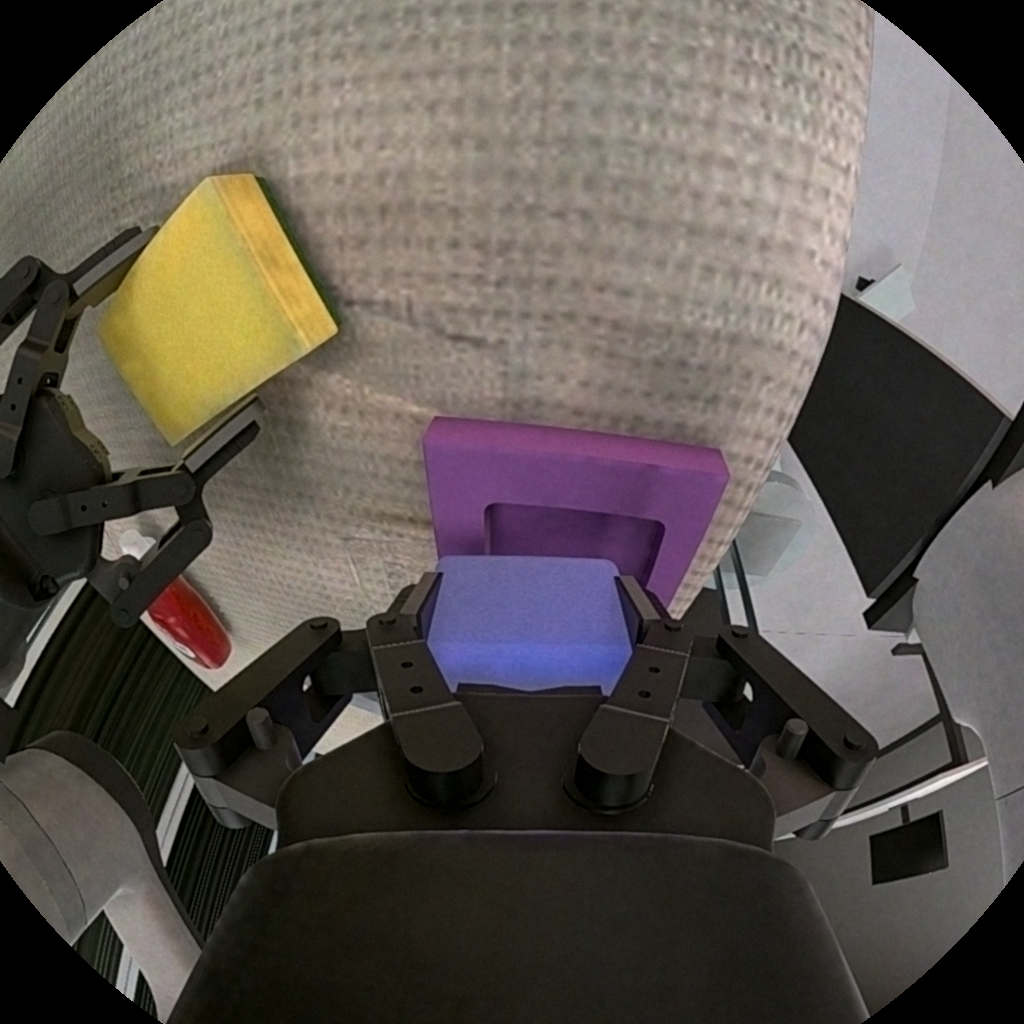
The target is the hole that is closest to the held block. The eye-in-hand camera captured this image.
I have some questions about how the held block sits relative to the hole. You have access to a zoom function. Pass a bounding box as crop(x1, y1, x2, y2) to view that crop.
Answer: crop(340, 400, 810, 870)
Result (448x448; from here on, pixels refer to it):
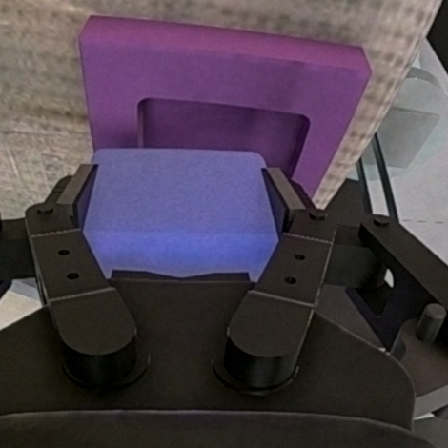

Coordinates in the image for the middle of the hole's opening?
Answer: (217, 162)

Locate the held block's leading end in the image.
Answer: (177, 207)

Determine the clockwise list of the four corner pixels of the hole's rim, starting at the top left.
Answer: (136, 93), (317, 115), (276, 213), (139, 197)

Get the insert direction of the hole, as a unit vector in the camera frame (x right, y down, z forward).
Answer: [0.14, -0.68, 0.72]

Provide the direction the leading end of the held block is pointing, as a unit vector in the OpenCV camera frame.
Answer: [0.04, -0.52, 0.85]

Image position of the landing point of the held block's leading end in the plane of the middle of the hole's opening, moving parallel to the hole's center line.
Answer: (181, 175)

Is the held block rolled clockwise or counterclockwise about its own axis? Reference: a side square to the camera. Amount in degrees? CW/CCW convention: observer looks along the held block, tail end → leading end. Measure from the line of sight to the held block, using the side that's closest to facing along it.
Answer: clockwise, 1°

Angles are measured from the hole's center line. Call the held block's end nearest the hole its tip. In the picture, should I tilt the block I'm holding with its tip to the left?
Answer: No

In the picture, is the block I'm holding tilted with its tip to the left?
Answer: Yes

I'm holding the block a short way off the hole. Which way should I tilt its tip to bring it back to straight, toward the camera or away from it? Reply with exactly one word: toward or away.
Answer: toward

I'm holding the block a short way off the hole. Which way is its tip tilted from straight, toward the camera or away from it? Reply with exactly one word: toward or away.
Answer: away

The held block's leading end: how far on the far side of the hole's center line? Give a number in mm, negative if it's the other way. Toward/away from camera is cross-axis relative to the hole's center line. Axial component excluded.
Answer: 12.3

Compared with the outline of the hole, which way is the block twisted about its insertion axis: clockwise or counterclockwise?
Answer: It's twisted counterclockwise.

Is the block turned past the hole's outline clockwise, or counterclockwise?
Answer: counterclockwise

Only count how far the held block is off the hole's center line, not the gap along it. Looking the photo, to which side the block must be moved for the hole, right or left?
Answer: Right

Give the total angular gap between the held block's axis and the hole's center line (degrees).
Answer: 13°
